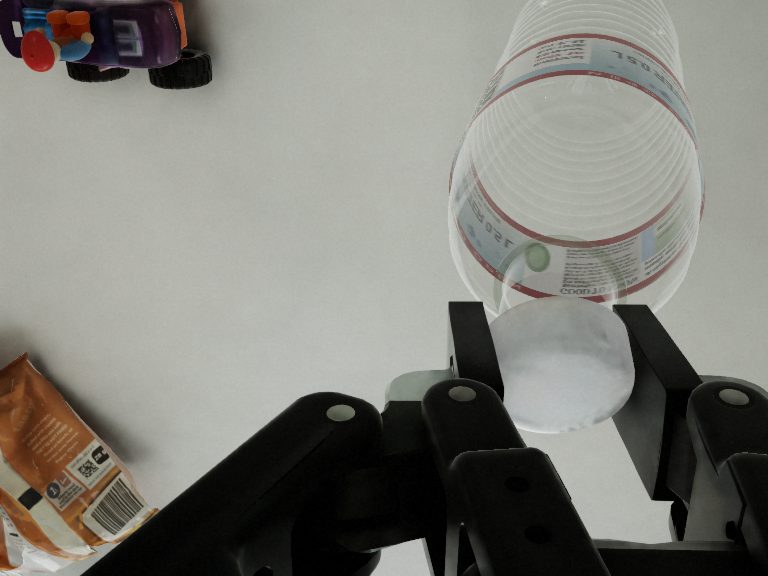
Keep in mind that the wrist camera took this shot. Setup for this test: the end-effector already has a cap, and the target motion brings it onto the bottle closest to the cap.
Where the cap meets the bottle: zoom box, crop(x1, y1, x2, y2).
crop(440, 210, 650, 420)
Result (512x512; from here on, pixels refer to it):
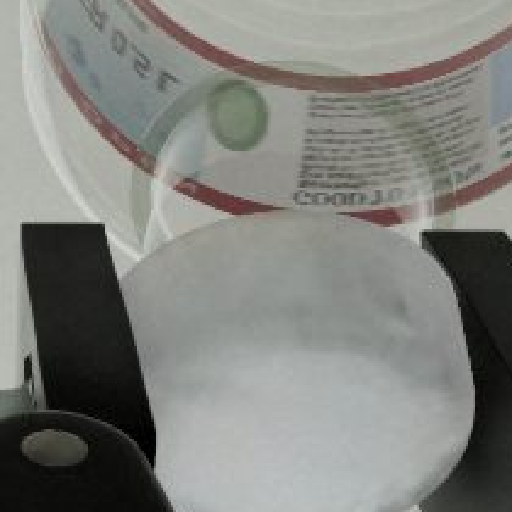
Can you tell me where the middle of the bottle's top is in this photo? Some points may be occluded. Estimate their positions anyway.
(277, 269)
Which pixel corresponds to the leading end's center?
(273, 330)
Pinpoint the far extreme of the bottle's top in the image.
(257, 378)
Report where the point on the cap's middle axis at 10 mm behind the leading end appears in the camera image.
(288, 431)
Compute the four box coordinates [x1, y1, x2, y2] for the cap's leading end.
[93, 206, 457, 440]
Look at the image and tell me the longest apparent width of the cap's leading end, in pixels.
365 px
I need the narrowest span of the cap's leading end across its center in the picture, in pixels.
232 px
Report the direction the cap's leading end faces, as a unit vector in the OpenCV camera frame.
[0.03, -0.71, 0.70]
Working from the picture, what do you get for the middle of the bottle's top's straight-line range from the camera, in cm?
17.0 cm
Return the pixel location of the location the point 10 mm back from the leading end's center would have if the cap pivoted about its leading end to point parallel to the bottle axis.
(259, 405)
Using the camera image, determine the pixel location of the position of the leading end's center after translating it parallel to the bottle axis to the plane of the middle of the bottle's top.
(283, 274)
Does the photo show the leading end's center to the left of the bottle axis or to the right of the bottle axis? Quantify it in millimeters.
right, 0.5 mm
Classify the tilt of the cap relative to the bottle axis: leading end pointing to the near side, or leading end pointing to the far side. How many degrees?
near side, 13°
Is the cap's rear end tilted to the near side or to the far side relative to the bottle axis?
far side
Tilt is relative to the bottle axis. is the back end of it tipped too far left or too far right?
right
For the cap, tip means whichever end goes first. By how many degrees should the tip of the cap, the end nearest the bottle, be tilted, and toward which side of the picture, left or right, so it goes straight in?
14° to the right
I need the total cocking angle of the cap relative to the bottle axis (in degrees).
19°
